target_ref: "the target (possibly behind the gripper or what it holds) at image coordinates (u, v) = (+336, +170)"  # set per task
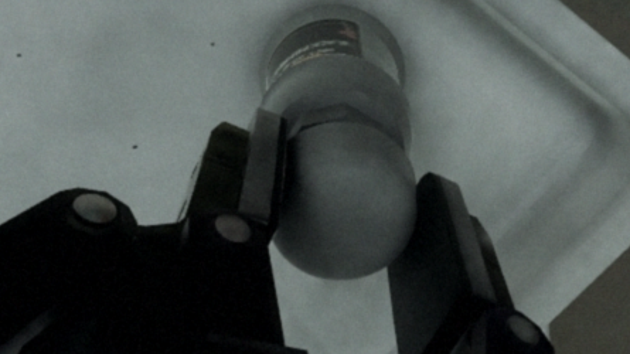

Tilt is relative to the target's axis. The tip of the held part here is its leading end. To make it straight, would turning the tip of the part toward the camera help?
No
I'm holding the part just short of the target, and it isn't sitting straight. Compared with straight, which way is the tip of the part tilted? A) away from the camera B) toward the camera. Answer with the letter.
B
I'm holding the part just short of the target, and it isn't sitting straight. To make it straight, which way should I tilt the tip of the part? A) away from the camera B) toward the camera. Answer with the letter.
A
